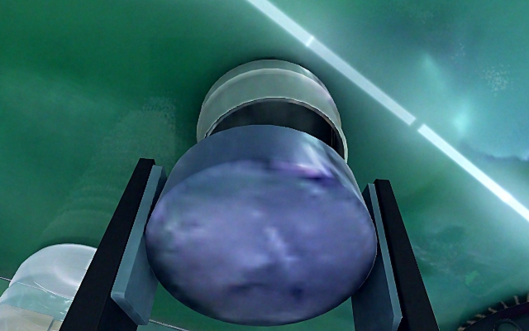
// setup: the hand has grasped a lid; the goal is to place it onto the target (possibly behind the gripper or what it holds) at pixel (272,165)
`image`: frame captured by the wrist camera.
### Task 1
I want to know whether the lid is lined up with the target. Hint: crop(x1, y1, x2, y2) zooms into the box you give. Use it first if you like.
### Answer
crop(110, 20, 410, 320)
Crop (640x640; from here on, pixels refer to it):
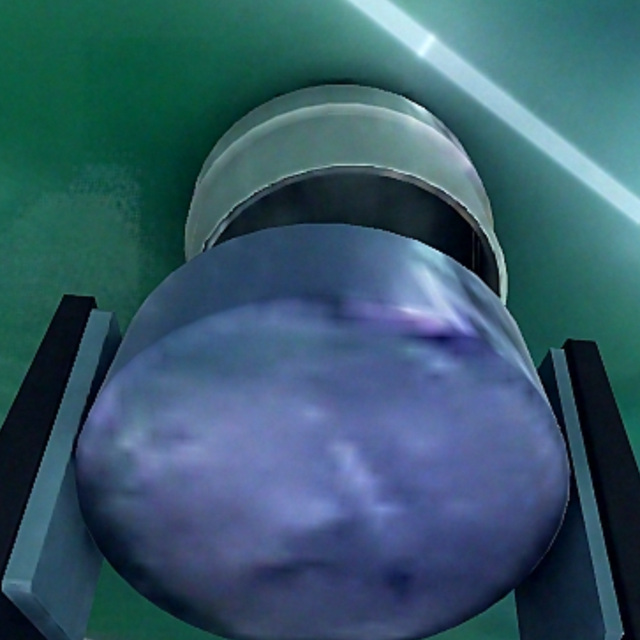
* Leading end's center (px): (323, 411)
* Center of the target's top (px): (346, 309)
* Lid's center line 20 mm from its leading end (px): (321, 516)
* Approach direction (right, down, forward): [-0.05, -0.59, 0.81]
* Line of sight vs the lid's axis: 41 deg
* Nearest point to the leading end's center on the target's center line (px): (357, 408)
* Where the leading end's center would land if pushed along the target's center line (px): (318, 311)
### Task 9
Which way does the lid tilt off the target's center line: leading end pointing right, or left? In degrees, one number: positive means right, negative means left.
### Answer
3
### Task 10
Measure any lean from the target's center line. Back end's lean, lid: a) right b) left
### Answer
b
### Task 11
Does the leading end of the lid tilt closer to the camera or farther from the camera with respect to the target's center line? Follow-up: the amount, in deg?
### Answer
Farther, 4 deg
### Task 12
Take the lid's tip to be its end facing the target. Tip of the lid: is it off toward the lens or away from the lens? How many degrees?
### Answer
Away from the lens, 4°
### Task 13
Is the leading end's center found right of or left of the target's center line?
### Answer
Left
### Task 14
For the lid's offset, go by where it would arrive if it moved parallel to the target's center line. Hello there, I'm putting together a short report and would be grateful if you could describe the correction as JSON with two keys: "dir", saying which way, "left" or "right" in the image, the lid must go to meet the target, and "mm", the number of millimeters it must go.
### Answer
{"dir": "right", "mm": 5.1}
